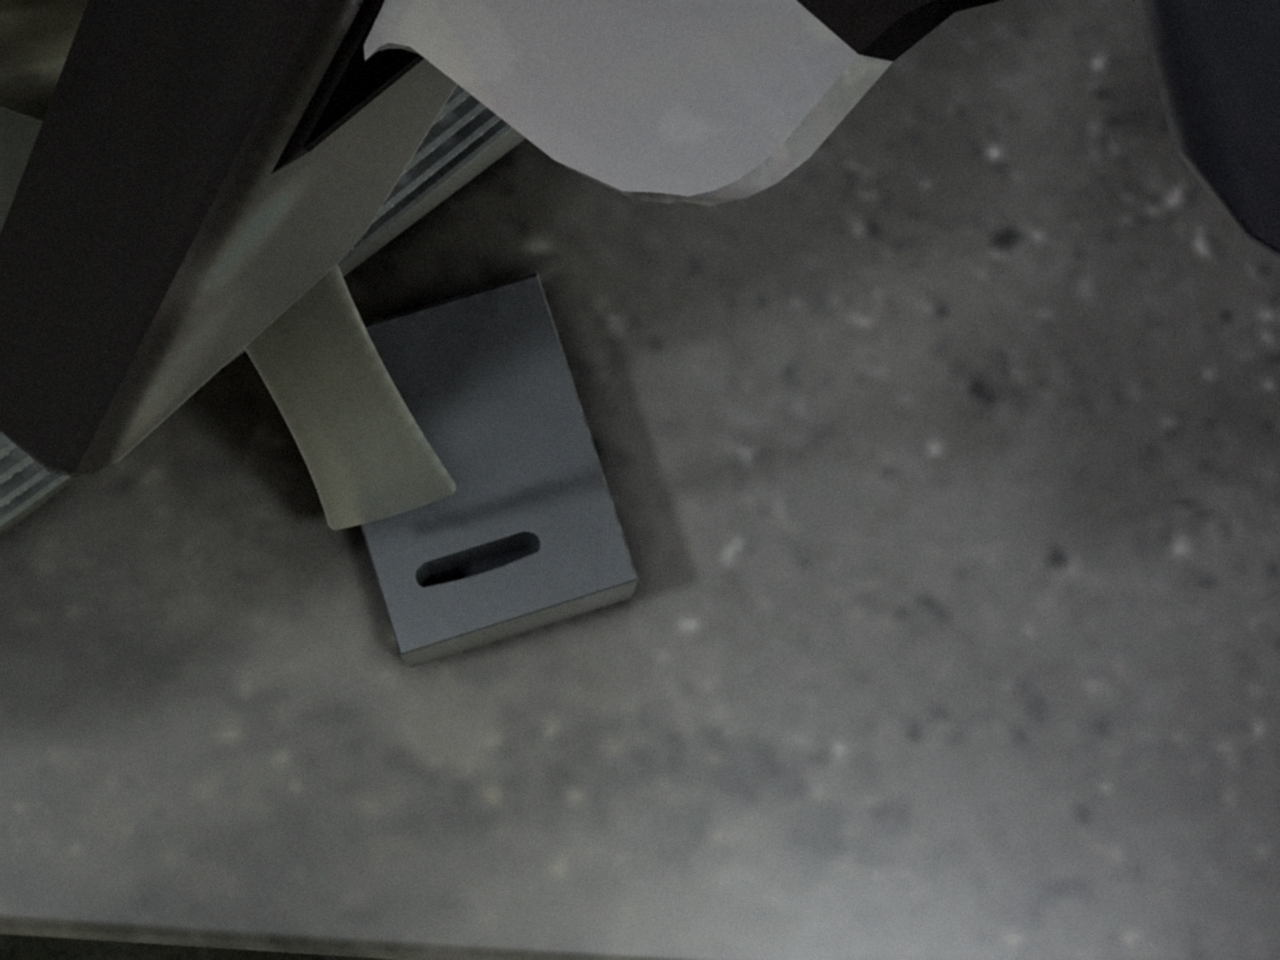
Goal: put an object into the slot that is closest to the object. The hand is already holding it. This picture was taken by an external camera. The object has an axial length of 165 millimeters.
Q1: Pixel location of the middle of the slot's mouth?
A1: (478, 559)

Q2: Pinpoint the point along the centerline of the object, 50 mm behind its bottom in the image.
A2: (342, 420)

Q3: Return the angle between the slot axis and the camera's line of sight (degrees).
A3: 8°

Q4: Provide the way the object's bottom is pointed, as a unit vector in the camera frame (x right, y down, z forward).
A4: [-0.05, 0.16, 0.99]

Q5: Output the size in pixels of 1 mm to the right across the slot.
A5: 8.5

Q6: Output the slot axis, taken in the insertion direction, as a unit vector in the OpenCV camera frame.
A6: [-0.05, 0.18, 0.98]

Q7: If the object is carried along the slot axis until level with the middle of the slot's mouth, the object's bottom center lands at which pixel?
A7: (403, 529)

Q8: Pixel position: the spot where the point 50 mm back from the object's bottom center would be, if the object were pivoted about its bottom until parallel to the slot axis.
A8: (345, 405)

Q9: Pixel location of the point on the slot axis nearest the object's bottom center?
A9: (473, 539)

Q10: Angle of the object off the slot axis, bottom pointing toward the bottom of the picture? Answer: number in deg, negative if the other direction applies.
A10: -1

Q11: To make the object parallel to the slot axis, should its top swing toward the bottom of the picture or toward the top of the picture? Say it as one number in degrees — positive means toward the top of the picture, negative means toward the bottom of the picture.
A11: 1

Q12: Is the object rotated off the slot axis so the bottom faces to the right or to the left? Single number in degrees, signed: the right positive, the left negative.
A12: 0

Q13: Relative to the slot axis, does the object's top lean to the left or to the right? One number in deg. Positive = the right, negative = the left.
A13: 0

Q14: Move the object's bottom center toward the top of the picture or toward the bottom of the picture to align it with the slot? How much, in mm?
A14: down, 3.6 mm

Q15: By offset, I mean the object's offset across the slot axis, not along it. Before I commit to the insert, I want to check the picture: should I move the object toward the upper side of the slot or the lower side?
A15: Move it toward the lower side in the picture.

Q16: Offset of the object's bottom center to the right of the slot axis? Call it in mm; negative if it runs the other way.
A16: -8.8

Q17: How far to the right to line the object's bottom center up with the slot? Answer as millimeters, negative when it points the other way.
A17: 8.8
